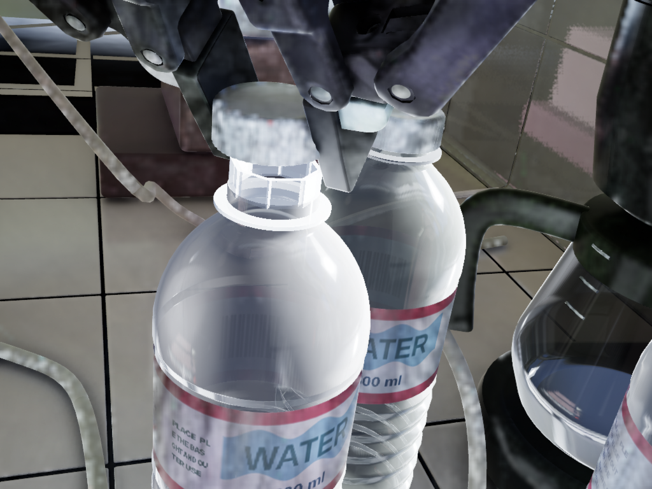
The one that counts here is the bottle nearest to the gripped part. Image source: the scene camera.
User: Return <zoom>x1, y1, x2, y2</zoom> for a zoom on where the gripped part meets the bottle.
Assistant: <zoom>170, 0, 370, 200</zoom>
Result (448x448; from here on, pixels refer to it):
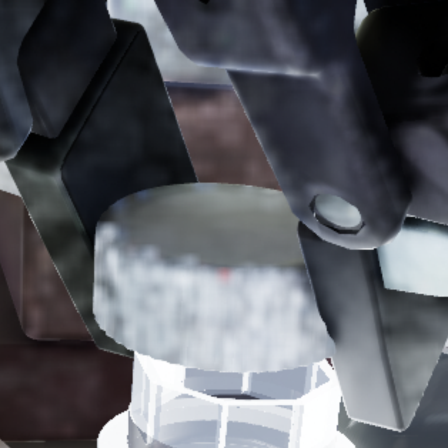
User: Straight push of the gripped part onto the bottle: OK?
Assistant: No. Swing the gripped part's back end 3° away from the camera, pivoting on its bottom. Shift the gripped part 2 mm right and 3 mm away from the camera. Then guide it straight on.
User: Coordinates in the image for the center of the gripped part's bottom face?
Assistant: (226, 318)
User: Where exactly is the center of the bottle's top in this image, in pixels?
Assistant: (238, 366)
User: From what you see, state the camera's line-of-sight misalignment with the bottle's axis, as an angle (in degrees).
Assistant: 69°
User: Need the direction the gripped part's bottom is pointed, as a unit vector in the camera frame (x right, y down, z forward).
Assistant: [-0.10, 0.85, 0.51]
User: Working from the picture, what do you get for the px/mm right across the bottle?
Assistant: 8.5
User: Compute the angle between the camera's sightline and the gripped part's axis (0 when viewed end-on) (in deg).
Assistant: 67°
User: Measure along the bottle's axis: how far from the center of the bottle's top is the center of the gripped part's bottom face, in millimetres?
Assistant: 7 mm
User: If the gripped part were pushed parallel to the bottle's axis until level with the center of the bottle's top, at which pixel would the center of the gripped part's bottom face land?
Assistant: (221, 374)
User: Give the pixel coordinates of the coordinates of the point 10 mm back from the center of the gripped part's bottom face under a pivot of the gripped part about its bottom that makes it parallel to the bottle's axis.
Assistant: (233, 233)
